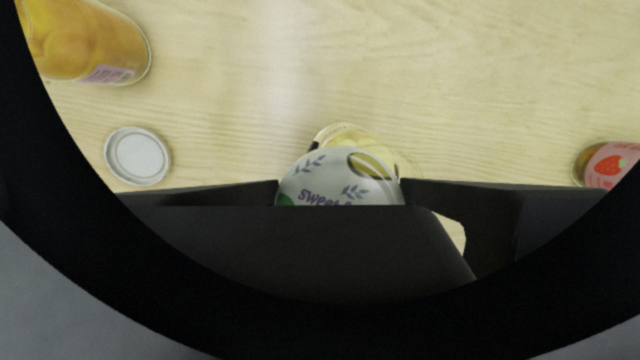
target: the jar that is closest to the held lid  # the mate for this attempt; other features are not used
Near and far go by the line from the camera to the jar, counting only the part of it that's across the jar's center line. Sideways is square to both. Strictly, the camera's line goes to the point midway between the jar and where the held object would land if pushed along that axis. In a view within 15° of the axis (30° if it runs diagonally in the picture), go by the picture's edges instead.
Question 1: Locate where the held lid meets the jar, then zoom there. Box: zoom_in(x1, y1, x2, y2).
zoom_in(160, 10, 460, 310)
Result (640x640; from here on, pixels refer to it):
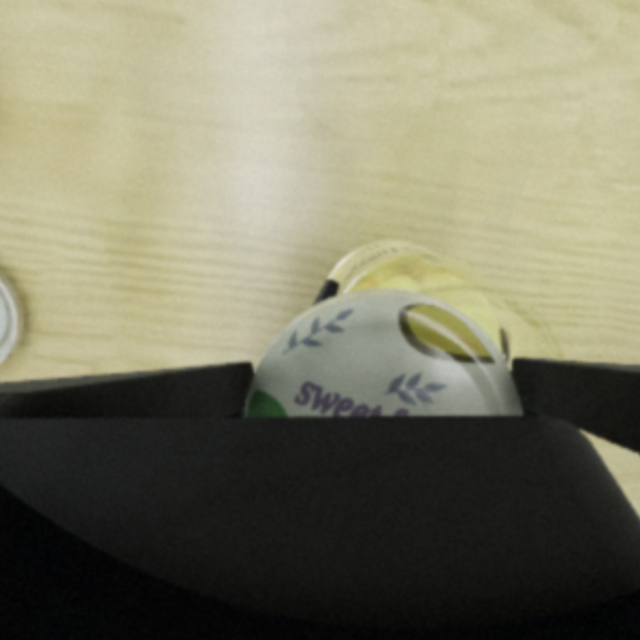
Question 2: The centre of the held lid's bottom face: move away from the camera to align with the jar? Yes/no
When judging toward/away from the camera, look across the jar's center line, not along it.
Yes
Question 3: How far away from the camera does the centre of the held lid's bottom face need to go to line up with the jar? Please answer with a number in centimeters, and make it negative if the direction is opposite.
+1.16
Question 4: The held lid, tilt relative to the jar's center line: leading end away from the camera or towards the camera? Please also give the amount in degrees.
Away, 6°
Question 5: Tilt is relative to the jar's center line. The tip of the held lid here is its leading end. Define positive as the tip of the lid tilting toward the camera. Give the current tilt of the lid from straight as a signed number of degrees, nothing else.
-6
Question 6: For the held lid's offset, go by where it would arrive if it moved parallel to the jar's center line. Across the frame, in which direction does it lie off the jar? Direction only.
left
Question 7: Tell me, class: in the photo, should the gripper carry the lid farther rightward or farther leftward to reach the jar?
It should carry it farther rightward.
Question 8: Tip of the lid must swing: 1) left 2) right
1
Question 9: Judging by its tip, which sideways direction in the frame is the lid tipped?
Right
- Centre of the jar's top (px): (466, 405)
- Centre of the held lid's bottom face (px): (381, 420)
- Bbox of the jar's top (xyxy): [354, 295, 574, 503]
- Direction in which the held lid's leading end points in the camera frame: [0.09, -0.28, 0.96]
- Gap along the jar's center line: 0.82 cm
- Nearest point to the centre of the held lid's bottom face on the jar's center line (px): (476, 419)
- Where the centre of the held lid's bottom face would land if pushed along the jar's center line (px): (375, 406)
